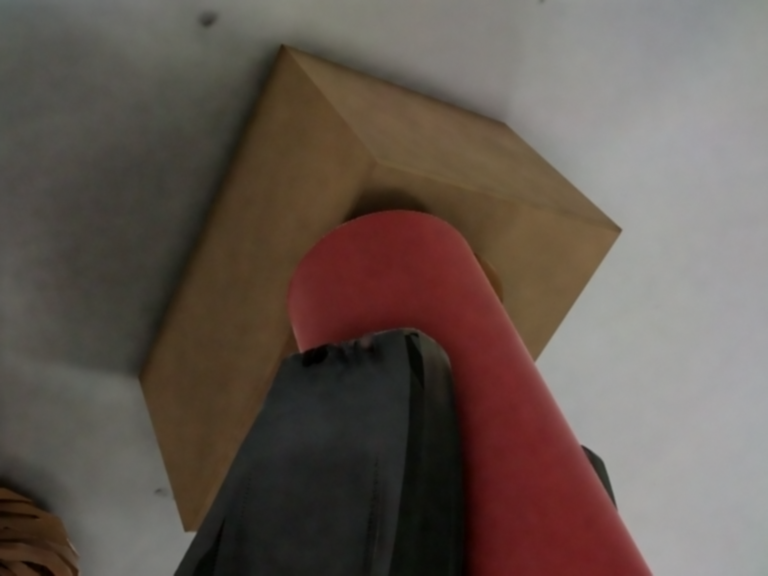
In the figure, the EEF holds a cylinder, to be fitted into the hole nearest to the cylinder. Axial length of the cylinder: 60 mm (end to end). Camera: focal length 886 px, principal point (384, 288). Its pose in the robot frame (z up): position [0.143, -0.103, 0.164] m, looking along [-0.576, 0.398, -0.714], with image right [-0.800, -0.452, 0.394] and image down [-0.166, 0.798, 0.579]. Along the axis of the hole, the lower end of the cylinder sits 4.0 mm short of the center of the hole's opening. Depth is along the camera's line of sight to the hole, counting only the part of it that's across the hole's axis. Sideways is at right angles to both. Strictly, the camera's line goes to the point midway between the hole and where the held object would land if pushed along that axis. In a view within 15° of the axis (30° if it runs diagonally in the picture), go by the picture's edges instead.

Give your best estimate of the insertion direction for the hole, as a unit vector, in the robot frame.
[0.00, 0.00, -1.00]

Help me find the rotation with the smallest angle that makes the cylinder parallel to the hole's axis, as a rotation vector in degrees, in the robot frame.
[7, -6, 0]

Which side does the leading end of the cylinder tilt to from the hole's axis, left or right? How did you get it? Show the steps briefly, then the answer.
Leading end at (381, 287)
30 mm back along its center line: (444, 445)
If it were straight, that would be at (476, 427)
The difference has a component of 36.7 px left
At about 8.07 px/mm, that's 36.7 / 8.07 = 4.5 mm
Its tail end leans asin(4.5 / 30) = 9° that way, so its leading end points right
Answer: Right

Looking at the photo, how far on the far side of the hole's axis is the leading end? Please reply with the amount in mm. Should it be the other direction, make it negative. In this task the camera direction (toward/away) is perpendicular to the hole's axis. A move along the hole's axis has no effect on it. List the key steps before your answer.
Leading end at (381, 287), hole at (422, 324)
Gap along the axis ≈ 4.0 mm
Pushed straight in, it lands at (371, 272)
Its miss has a component of 71.4 px toward the camera
Scale that way ≈ 4.45 px/mm
Offset = 71.4 / 4.45 = 16.0 mm
Answer: -16.0

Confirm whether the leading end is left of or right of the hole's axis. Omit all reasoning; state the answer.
Left

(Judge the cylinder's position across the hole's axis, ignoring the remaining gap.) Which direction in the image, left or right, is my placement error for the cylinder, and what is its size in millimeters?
Left, 2.0 mm

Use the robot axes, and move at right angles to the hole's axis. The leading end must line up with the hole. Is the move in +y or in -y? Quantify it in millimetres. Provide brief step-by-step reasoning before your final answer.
Move right ≈ 2.0 mm, along [-0.56, -0.83, 0.00]
Move away from the camera ≈ 16.0 mm, along [-0.83, 0.56, 0.00]
y: 2.0 × -0.83 + 16.0 × 0.56 = 7.3 mm
Answer: +y, 7.3 mm

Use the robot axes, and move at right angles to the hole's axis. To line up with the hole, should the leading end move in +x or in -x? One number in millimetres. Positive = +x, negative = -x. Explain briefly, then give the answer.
Move right ≈ 2.0 mm, along [-0.56, -0.83, 0.00]
Move away from the camera ≈ 16.0 mm, along [-0.83, 0.56, 0.00]
x: 2.0 × -0.56 + 16.0 × -0.83 = -14.4 mm
Answer: -14.4
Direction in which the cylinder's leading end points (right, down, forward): [-0.26, -0.65, 0.72]
